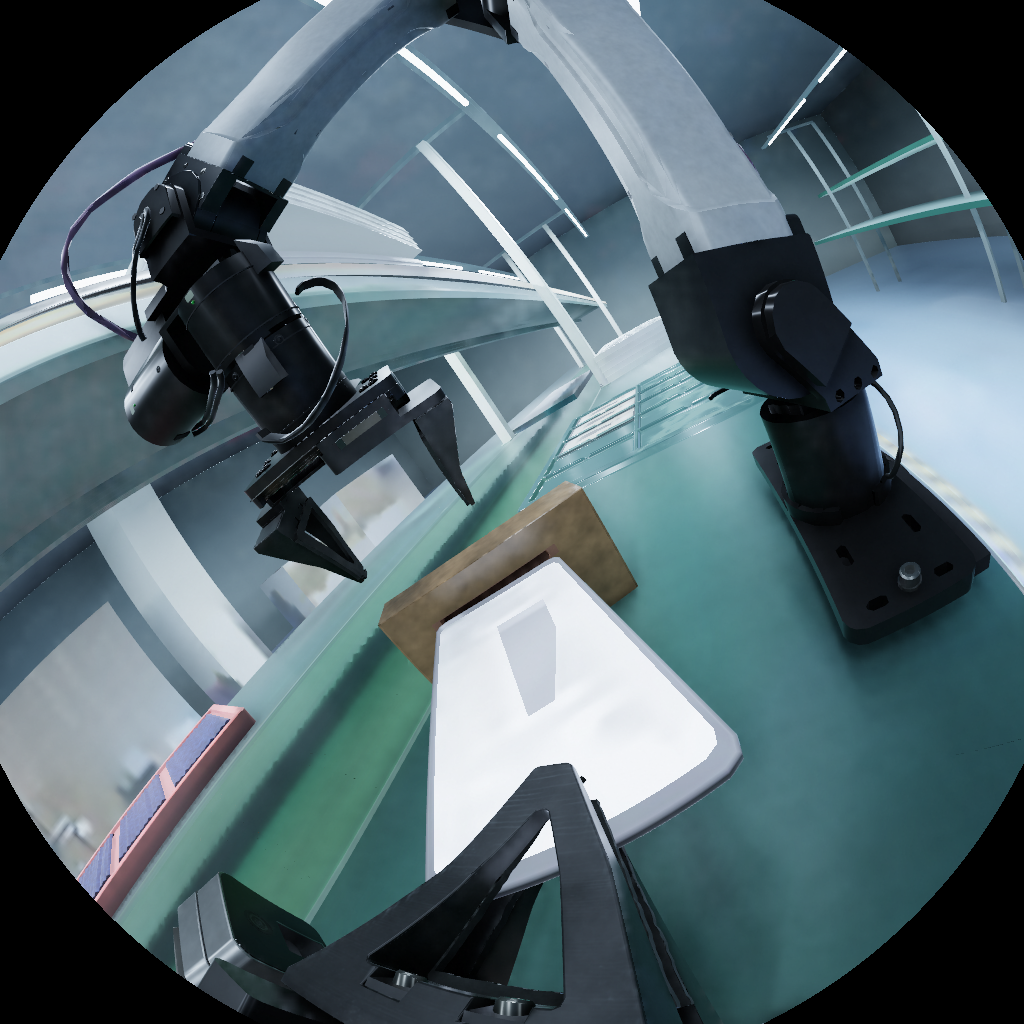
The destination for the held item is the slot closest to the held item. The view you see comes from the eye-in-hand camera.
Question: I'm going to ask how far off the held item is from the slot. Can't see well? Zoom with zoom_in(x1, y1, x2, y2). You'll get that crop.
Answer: zoom_in(310, 450, 720, 860)
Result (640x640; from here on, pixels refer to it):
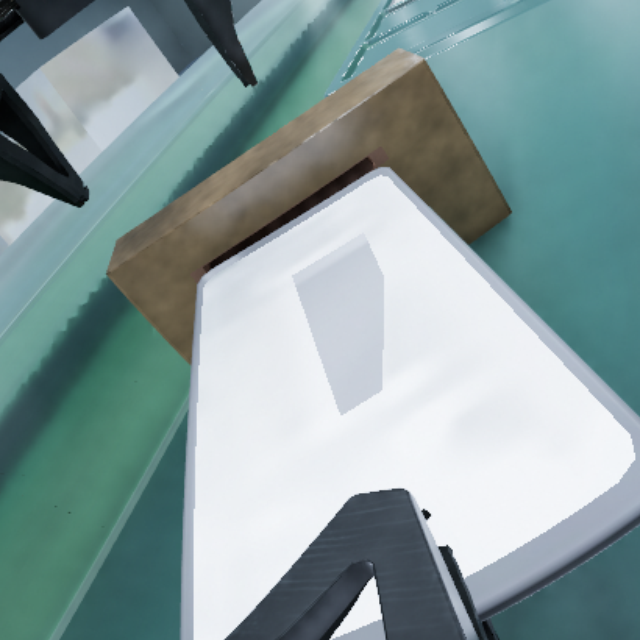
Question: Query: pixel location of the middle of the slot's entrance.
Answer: [288, 218]
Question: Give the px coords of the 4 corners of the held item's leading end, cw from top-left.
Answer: [207, 271], [375, 167], [381, 177], [213, 280]
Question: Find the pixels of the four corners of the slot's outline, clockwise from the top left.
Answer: [202, 267], [368, 155], [376, 166], [210, 277]
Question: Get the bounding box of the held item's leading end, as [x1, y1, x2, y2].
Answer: [207, 167, 381, 280]
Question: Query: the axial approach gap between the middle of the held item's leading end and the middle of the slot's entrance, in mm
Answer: 26.8
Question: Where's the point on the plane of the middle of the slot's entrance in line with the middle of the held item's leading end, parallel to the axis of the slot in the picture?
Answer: [285, 200]
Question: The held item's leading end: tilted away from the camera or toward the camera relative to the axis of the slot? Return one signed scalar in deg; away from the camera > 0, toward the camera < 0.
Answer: 3.1
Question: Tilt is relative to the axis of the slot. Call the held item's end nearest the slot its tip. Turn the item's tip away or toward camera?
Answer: toward
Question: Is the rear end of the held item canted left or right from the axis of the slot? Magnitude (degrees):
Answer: 0.7° left
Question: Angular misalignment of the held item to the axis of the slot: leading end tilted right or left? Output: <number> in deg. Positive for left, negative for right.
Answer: -0.7
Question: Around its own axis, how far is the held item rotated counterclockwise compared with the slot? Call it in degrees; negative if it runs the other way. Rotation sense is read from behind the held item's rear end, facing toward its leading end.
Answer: -2.5
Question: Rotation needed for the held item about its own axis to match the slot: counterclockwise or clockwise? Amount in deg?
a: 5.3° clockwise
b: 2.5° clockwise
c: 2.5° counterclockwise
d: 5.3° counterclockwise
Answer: c
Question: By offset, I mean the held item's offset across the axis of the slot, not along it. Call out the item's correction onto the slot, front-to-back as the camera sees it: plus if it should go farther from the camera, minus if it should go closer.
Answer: +8.3 mm
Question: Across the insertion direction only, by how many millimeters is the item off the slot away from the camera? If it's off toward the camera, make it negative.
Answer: -8.3 mm
